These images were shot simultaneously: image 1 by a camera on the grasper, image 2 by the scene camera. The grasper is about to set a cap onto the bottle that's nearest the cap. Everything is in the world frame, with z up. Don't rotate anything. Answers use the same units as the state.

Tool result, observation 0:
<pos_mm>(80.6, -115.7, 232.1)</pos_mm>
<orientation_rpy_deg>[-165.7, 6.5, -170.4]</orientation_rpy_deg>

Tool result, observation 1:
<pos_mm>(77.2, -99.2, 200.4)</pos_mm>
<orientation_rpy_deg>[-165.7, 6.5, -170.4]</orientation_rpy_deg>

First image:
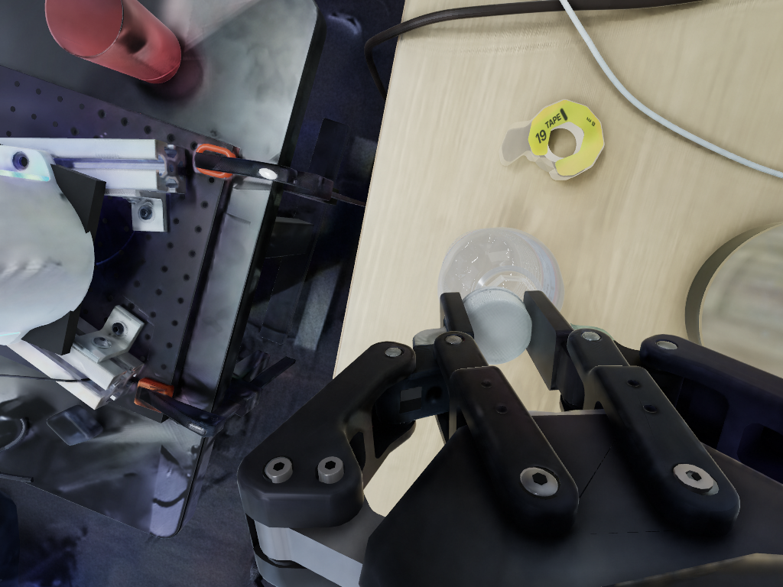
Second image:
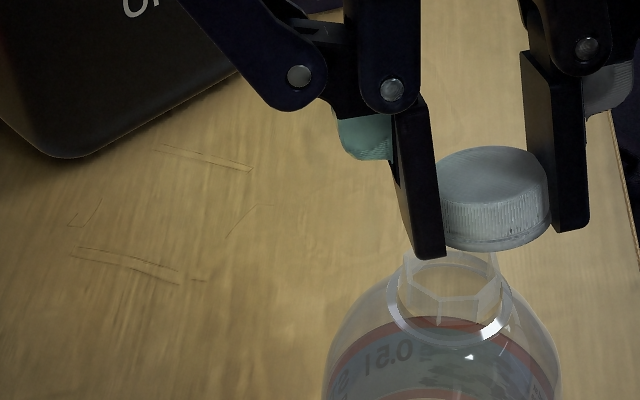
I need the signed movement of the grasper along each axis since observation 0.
(-3.4, 16.5, -31.7)
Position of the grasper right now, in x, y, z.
(77.2, -99.2, 200.4)
